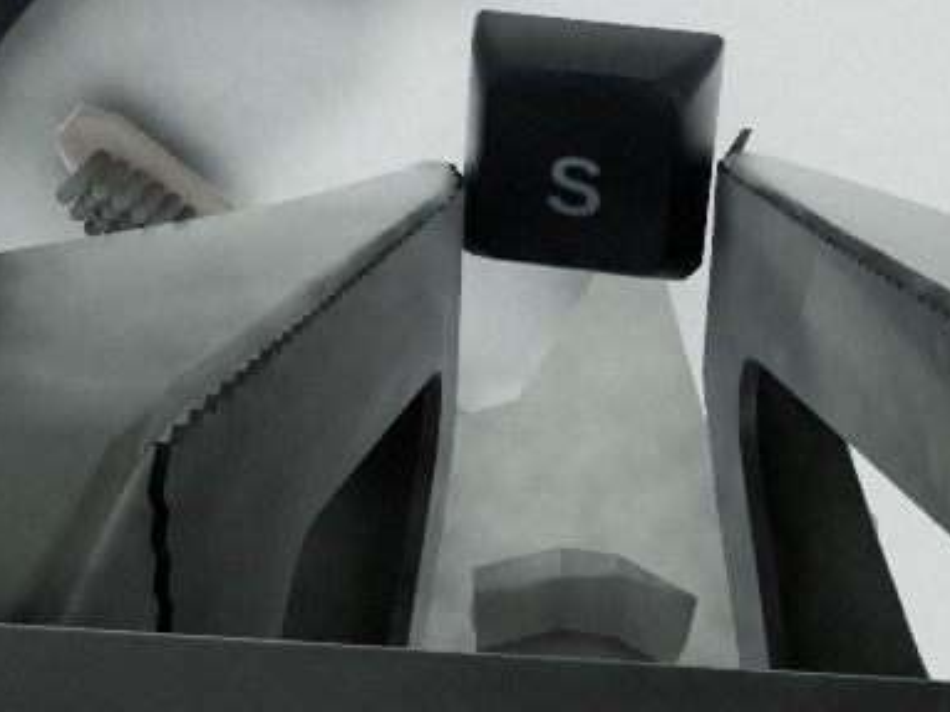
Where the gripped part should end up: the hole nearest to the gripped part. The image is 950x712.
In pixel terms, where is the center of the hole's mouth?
(578, 614)
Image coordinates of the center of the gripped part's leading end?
(575, 271)
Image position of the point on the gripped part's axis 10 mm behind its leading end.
(585, 141)
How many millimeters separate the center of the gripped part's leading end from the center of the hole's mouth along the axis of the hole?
34.5 mm
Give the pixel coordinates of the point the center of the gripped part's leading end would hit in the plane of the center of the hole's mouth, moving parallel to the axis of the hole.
(572, 593)
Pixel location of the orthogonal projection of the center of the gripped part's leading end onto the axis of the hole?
(582, 290)
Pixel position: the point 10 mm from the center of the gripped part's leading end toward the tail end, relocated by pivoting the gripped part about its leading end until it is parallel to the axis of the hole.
(576, 157)
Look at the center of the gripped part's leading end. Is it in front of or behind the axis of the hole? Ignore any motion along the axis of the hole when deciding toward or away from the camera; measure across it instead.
behind
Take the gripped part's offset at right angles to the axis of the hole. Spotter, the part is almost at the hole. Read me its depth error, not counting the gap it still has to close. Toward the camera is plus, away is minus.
-2.0 mm
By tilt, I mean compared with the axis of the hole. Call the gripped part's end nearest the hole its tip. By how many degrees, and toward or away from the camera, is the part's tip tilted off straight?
15 degrees, toward the camera.
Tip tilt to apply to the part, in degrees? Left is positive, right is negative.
-4°
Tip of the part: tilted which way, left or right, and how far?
4° to the left
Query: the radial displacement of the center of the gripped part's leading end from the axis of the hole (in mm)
2.1
